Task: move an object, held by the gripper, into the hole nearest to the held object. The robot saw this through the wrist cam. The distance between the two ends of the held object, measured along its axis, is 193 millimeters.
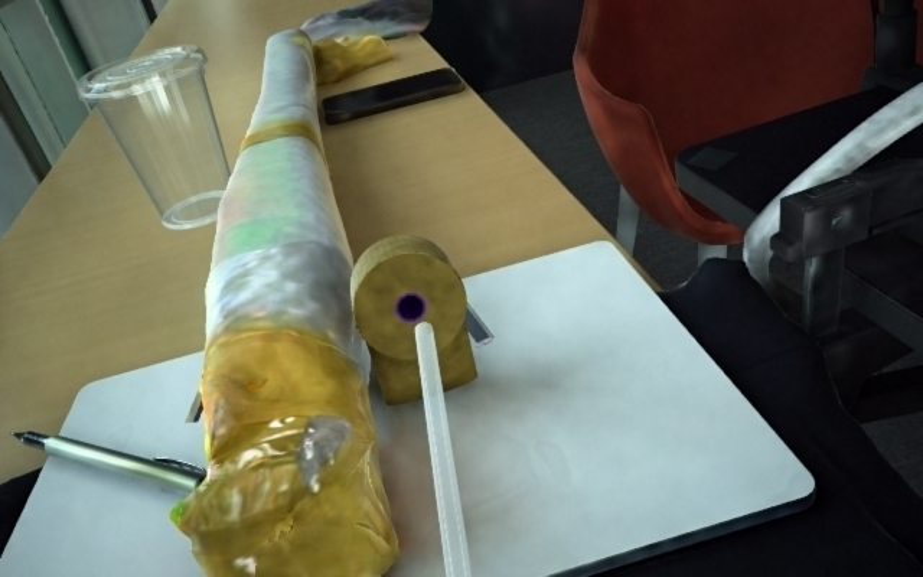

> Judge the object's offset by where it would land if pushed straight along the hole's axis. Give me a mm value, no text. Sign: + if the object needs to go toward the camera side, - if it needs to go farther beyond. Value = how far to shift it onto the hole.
-4
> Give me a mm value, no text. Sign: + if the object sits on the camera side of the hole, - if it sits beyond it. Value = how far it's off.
4
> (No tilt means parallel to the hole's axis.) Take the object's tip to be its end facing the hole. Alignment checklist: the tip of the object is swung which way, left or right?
right
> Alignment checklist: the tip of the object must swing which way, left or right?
left
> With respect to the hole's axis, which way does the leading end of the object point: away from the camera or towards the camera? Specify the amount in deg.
17 degrees towards
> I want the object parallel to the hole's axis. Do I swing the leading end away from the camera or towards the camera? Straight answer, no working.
Away
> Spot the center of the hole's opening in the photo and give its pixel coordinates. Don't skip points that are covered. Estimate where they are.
[410, 307]
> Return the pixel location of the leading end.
[423, 329]
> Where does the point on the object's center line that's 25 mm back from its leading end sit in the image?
[431, 381]
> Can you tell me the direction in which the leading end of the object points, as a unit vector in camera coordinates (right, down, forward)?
[-0.13, -0.59, 0.79]
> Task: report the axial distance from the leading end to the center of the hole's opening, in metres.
0.033
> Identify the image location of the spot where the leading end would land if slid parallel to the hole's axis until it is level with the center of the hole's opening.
[412, 296]
